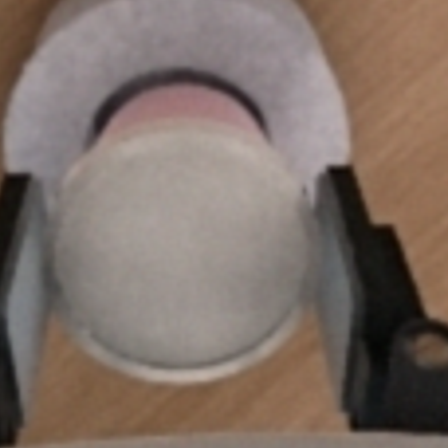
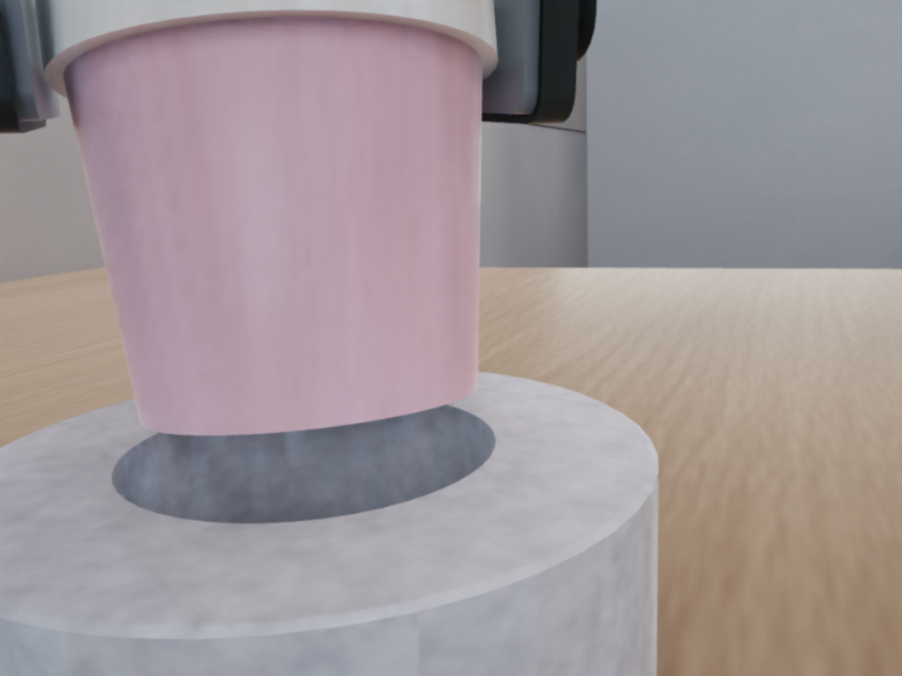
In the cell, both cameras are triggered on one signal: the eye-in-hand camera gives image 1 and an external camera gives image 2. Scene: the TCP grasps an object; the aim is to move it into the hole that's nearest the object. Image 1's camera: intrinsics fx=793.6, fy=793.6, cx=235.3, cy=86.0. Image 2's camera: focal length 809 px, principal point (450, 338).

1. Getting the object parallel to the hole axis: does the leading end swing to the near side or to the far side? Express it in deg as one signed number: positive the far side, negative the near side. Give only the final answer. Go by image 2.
6.9
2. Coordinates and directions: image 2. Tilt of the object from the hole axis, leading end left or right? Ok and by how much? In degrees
1.2 degrees right
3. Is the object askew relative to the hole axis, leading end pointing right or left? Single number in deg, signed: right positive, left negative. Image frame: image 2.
1.2
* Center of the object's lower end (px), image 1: (182, 165)
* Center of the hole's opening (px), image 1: (178, 154)
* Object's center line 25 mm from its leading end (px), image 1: (182, 208)
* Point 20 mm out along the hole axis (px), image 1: (178, 194)
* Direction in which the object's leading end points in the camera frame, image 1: [-0.06, -0.29, 0.95]
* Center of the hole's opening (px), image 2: (310, 445)
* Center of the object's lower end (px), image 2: (314, 399)
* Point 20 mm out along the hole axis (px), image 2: (299, 299)
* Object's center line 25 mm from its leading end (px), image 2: (296, 212)
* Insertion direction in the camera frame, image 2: [0.04, 0.98, 0.20]
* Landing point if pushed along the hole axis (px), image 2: (317, 443)
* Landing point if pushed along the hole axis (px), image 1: (182, 154)
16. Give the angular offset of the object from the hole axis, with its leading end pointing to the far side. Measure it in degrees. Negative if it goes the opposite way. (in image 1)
7.0
